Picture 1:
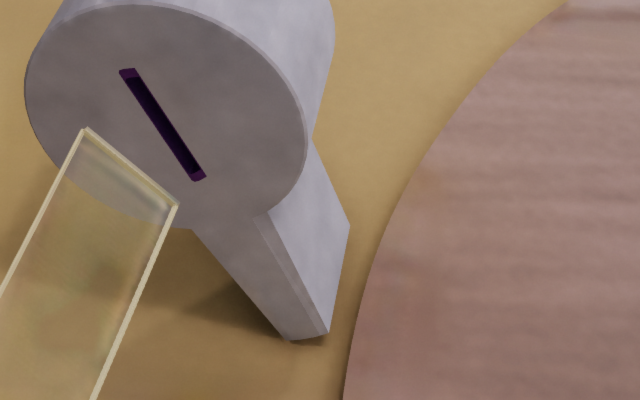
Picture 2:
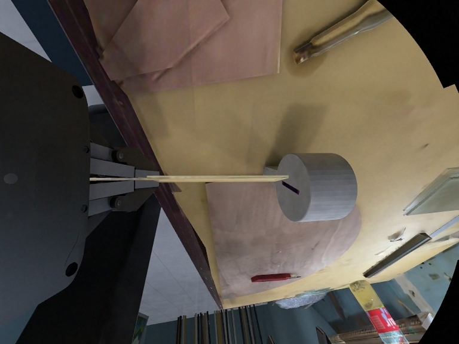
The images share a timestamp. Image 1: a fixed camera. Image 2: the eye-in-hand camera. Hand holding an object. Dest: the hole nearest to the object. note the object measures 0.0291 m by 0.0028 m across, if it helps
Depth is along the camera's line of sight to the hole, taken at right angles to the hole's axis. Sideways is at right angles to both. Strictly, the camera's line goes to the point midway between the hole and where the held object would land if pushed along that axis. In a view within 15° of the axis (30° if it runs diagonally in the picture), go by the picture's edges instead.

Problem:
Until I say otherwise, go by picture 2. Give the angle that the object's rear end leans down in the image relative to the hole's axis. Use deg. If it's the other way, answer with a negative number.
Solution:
-1

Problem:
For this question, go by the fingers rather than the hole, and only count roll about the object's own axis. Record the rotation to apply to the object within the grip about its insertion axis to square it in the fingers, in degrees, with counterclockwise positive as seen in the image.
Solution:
-8°

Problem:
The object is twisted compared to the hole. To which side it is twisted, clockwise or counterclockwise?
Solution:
Counterclockwise

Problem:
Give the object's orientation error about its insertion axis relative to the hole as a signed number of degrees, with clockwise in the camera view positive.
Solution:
-22°

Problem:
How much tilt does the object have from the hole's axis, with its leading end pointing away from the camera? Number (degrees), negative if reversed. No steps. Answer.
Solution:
+1

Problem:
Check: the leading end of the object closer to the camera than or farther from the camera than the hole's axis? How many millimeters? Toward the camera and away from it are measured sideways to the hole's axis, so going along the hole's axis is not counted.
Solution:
0 mm

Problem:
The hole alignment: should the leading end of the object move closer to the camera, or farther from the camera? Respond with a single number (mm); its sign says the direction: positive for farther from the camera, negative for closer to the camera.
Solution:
0
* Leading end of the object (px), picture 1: x=132, y=163
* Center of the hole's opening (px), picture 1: x=164, y=126
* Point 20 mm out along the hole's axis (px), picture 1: x=140, y=183
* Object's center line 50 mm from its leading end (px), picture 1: x=55, y=324
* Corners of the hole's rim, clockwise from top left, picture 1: x=124, y=79, x=138, y=75, x=201, y=171, x=188, y=174
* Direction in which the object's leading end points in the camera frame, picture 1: [0.19, -0.67, 0.72]
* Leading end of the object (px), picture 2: x=282, y=178
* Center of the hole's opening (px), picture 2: x=289, y=187
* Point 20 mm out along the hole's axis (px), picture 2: x=270, y=187
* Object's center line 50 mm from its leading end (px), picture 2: x=233, y=178
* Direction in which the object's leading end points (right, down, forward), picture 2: [0.99, 0.00, 0.17]
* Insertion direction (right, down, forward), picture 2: [0.99, -0.02, 0.15]
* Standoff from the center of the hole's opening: 7 mm
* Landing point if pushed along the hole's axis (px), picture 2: x=289, y=178
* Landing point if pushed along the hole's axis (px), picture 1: x=141, y=143

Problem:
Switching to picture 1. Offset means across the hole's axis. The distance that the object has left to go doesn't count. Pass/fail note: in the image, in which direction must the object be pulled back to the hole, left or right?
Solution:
Right

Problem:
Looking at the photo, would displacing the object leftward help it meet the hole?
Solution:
No
